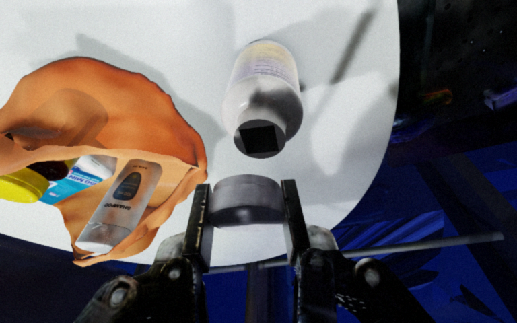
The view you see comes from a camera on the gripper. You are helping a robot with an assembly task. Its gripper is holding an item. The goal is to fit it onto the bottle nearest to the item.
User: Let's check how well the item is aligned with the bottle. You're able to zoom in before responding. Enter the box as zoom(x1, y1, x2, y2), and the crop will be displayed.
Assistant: zoom(160, 60, 340, 240)
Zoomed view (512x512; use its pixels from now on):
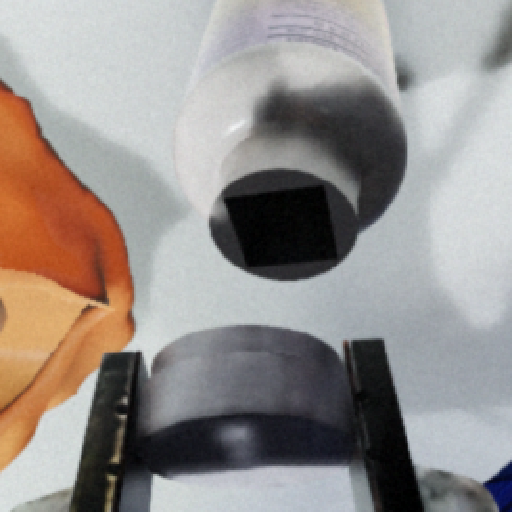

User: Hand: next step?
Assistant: Tilt the item's tail end 5.5° to the left and 7.8° nearer to the camera, pivoting on its leading end. Shift the item 4.2 mm to the right and 9.9 mm nearer to the camera. Then guide it straight on.
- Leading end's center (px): (248, 373)
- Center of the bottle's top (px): (283, 230)
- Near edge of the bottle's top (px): (290, 168)
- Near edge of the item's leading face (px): (252, 324)
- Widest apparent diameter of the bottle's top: 149 px
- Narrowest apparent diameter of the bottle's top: 111 px
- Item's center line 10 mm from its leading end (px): (248, 423)
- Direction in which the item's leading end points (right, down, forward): [-0.03, -0.82, 0.57]
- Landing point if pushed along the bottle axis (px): (261, 260)
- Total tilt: 9.5°
